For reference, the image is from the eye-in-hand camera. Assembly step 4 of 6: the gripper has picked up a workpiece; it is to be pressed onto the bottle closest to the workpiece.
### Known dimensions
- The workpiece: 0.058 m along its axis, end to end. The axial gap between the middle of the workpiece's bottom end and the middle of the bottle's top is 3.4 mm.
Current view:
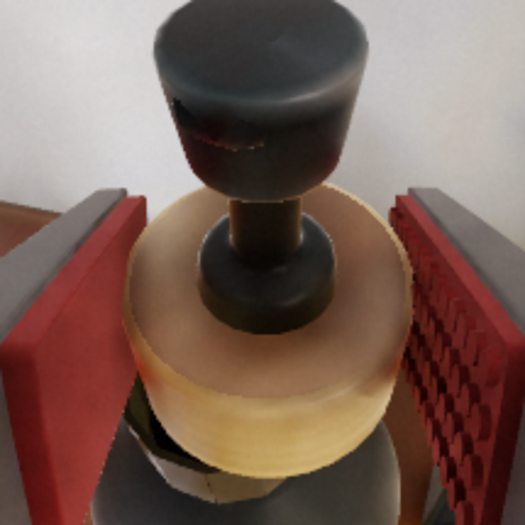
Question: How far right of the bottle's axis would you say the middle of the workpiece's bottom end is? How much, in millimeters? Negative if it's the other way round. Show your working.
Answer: Leading end at (269, 364), bottle at (217, 374)
Gap along the axis ≈ 3.4 mm
Pushed straight on, it lands at (270, 373)
Its miss has a component of 52.6 px right
Scale that way ≈ 6.51 px/mm
Offset = 52.6 / 6.51 = 8.1 mm
Answer: 8.1

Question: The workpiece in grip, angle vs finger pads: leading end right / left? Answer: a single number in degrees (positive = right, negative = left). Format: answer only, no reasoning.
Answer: 0

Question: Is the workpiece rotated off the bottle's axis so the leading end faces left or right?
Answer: left

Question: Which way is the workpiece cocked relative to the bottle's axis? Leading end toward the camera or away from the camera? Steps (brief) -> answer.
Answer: Leading end at (269, 364)
50 mm back along its center line: (262, 99)
If it were straight, that would be at (253, 131)
The difference has a component of 32.6 px away from the camera
At about 7.65 px/mm, that's 32.6 / 7.65 = 4.3 mm
Its tail end leans asin(4.3 / 50) = 5° that way, so its leading end points toward the camera
Answer: toward
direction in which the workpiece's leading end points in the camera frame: [0.02, 0.47, 0.88]
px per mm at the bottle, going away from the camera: 5.9
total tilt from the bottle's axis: 5°
